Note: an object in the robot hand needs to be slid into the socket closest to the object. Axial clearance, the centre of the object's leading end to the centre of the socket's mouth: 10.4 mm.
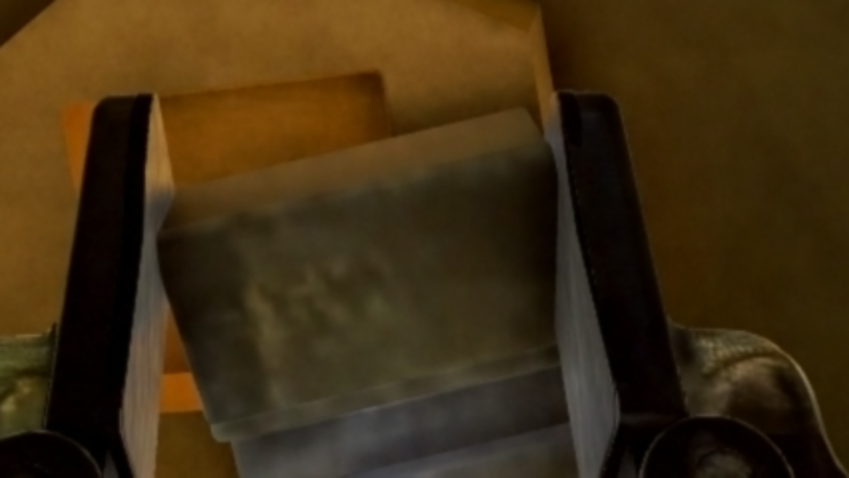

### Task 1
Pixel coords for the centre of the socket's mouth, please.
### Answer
(243, 248)
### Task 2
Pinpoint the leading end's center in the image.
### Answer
(389, 314)
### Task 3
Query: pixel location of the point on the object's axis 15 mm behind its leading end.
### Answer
(394, 368)
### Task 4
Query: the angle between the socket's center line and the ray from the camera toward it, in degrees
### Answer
27°
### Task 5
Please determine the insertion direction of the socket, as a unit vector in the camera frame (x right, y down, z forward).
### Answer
[0.22, -0.11, 0.97]
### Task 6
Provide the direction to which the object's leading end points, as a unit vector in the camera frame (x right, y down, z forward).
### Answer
[-0.01, -0.07, 1.00]
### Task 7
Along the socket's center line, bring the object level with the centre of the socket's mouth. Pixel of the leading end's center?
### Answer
(404, 280)
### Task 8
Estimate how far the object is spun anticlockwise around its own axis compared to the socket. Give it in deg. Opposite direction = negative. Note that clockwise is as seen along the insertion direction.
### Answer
4
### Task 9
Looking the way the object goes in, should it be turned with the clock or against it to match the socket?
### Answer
With it
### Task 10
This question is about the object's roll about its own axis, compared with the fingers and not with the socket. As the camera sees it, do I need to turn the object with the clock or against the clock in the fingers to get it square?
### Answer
with
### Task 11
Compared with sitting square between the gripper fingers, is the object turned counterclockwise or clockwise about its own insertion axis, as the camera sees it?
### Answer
Counterclockwise
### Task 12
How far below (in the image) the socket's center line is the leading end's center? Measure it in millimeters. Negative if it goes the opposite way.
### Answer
2.5
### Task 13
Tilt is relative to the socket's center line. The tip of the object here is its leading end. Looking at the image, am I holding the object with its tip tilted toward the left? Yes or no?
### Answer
Yes
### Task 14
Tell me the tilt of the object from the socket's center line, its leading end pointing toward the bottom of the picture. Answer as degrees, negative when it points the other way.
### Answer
2
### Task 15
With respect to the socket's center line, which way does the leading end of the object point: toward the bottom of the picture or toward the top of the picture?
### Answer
Down
